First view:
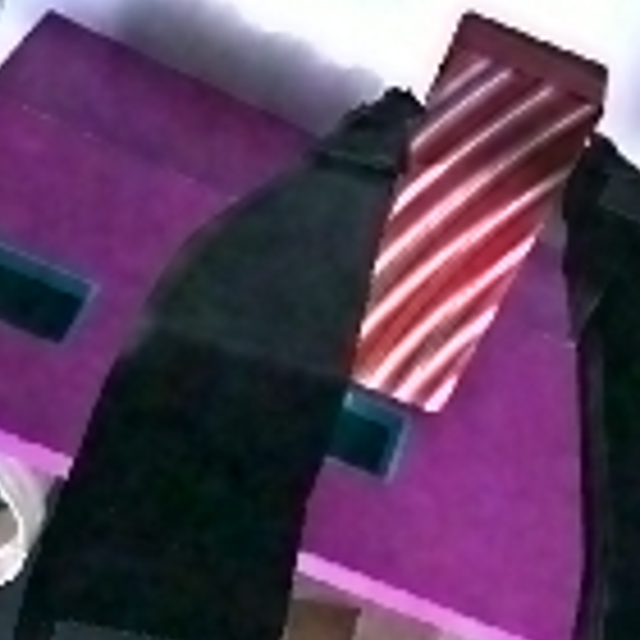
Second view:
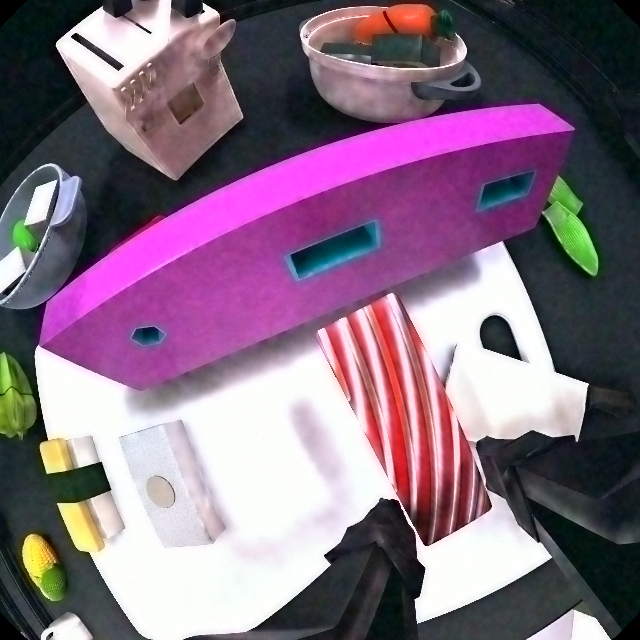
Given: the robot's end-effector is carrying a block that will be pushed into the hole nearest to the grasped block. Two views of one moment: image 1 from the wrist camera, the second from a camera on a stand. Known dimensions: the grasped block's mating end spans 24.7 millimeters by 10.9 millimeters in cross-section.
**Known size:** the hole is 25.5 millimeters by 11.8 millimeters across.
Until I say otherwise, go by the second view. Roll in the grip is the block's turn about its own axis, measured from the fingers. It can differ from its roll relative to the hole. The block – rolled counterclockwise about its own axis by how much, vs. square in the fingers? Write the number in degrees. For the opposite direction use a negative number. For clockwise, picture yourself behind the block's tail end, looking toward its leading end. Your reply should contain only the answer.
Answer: -9
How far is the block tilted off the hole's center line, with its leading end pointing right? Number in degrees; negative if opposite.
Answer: -2
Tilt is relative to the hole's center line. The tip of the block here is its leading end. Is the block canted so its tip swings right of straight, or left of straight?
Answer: Left
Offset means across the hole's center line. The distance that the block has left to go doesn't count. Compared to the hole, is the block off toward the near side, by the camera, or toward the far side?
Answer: Toward the far side, 7.4 mm.
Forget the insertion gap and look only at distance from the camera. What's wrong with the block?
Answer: Too far from the camera.
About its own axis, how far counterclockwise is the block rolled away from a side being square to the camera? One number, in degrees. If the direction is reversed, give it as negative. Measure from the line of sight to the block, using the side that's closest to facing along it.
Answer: -7
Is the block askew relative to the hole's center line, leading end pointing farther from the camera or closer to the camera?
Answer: closer
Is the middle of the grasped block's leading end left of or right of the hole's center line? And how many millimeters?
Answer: left, 3.1 mm
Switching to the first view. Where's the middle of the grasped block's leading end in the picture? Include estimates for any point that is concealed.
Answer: x=382, y=367
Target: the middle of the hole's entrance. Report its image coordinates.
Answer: x=334, y=422
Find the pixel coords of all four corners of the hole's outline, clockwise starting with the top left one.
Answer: x=285, y=366, x=405, y=417, x=385, y=479, x=260, y=427
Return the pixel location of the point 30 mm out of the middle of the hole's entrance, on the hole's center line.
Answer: x=375, y=387
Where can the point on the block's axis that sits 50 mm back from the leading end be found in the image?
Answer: x=476, y=175
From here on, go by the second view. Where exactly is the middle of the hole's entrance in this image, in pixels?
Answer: x=335, y=250
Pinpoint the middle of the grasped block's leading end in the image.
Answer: x=353, y=313
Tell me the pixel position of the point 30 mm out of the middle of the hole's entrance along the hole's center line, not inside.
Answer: x=380, y=340
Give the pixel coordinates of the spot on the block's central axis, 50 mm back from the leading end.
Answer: x=428, y=464
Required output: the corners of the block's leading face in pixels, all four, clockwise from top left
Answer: x=312, y=332, x=396, y=290, x=388, y=297, x=315, y=334
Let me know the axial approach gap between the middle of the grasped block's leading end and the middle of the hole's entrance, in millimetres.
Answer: 16.7 mm
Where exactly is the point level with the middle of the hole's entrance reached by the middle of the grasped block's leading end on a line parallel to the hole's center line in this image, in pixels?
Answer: x=332, y=269
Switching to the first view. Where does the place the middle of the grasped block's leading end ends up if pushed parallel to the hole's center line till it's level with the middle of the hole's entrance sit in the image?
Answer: x=360, y=387
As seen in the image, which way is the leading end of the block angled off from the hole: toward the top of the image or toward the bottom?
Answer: bottom
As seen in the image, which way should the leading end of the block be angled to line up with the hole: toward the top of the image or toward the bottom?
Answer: top
